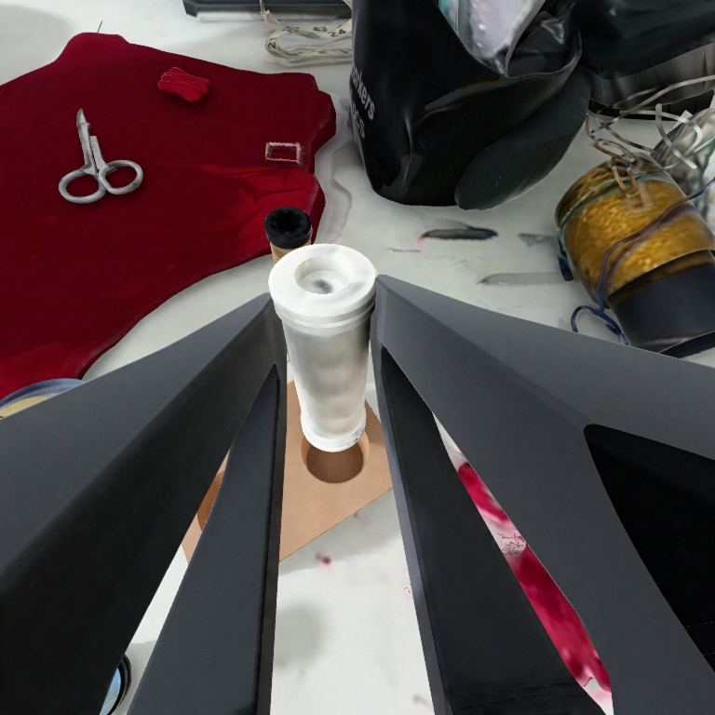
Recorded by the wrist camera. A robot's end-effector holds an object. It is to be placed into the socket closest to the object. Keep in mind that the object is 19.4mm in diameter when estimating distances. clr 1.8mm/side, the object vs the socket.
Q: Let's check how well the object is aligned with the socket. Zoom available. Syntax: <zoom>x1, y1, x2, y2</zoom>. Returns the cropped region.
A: <zoom>170, 140, 500, 470</zoom>
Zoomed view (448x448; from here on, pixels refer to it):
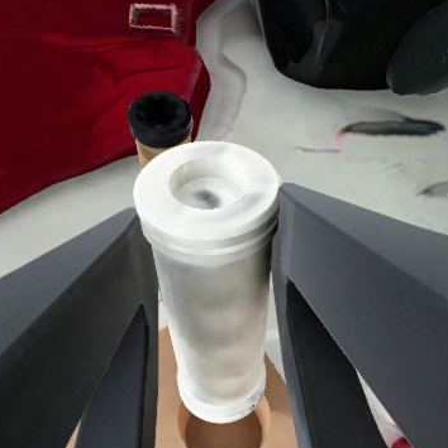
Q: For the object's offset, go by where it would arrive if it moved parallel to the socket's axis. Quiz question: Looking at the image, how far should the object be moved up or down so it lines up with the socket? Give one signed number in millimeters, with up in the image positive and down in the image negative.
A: -5.1 mm
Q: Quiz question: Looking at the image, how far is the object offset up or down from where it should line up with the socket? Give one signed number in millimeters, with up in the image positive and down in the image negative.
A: +5.1 mm
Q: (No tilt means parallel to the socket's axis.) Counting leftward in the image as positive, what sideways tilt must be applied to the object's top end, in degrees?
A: -2°
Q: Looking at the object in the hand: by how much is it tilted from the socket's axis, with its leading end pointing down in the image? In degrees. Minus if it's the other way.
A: 12
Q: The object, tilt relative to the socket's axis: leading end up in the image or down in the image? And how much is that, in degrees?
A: Down, 12°
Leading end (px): (222, 383)
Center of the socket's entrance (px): (224, 417)
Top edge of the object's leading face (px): (224, 346)
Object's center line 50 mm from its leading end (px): (211, 221)
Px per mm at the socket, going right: 4.1
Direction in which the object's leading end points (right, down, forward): [-0.02, 0.61, 0.79]
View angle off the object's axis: 27°
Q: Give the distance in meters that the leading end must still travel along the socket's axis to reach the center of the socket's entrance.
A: Hard to tell from nearly end-on: roughly 0.0080 to 0.0210 m. A look from the side would settle it.
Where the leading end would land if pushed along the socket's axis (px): (222, 396)
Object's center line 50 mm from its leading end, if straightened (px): (223, 284)
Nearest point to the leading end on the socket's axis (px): (224, 406)
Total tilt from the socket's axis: 12°
